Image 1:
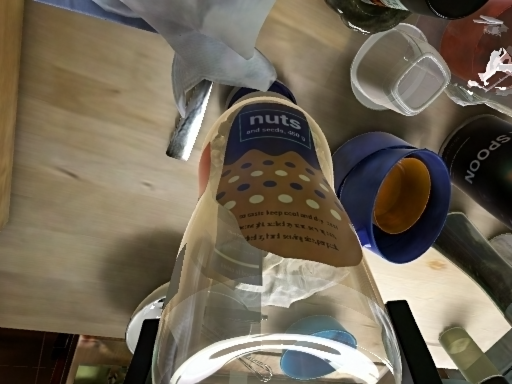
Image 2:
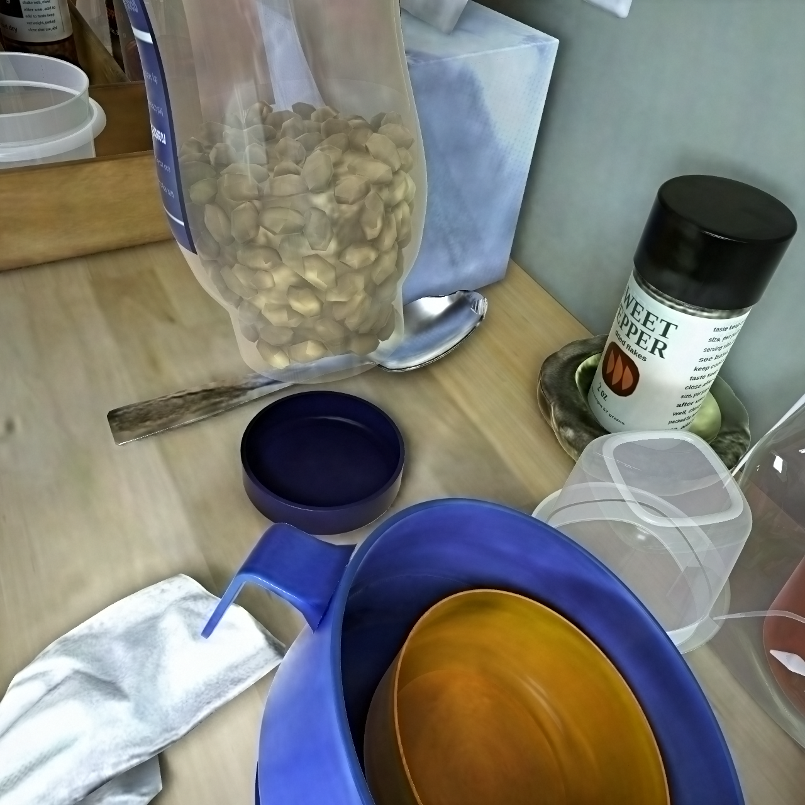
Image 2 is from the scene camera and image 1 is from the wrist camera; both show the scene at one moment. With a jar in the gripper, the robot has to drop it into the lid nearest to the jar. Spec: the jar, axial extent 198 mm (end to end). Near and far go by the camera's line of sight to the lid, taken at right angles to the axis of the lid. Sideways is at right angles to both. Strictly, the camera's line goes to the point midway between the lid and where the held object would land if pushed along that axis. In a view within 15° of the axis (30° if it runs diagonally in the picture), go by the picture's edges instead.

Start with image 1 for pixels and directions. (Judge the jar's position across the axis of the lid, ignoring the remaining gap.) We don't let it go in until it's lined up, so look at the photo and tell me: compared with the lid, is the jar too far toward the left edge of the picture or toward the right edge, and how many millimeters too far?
Toward the left edge, 5.0 mm
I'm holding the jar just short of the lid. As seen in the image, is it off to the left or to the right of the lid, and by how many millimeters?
To the left, 5.0 mm
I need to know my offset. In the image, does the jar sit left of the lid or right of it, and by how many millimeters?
Left of it, 5.0 mm
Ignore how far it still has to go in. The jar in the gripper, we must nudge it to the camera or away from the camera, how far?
Away from the camera, 10.9 mm.
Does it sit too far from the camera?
No.
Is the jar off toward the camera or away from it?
toward
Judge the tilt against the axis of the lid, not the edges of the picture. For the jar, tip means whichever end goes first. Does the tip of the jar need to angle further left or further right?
Further left
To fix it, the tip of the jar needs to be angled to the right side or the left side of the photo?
It needs to be angled to the left side.
